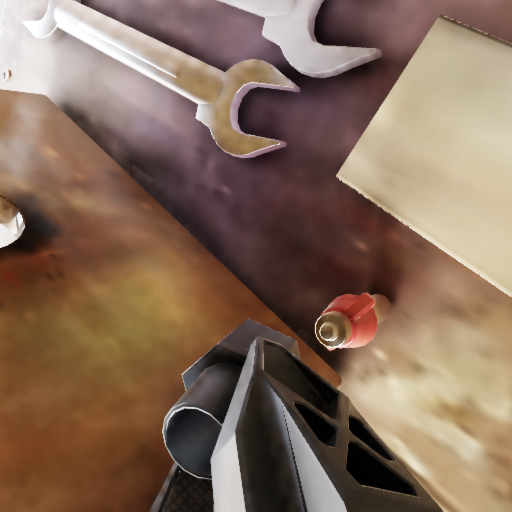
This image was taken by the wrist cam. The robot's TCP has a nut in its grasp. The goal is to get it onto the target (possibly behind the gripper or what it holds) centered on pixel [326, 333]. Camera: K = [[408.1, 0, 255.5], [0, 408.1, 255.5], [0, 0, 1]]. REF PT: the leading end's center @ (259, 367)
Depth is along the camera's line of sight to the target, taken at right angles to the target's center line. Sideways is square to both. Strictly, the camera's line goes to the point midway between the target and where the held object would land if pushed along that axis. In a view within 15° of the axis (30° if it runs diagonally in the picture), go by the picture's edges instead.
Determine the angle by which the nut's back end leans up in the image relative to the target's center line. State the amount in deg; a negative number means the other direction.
-13
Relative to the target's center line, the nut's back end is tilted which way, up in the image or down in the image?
Down
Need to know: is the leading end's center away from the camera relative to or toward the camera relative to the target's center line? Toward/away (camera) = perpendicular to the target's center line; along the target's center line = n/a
Away
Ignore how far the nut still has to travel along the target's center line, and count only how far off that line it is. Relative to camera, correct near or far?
Near
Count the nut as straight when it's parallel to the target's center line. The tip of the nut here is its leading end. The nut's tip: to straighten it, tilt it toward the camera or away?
Toward, by 5°.
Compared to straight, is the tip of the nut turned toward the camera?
No
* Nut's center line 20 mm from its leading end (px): (222, 411)
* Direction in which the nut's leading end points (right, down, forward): [0.37, -0.19, 0.91]
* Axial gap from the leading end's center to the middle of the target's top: 31.8 mm
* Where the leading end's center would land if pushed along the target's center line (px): (315, 338)
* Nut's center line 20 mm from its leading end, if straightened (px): (206, 394)
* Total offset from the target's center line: 4.0 mm
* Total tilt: 14 deg
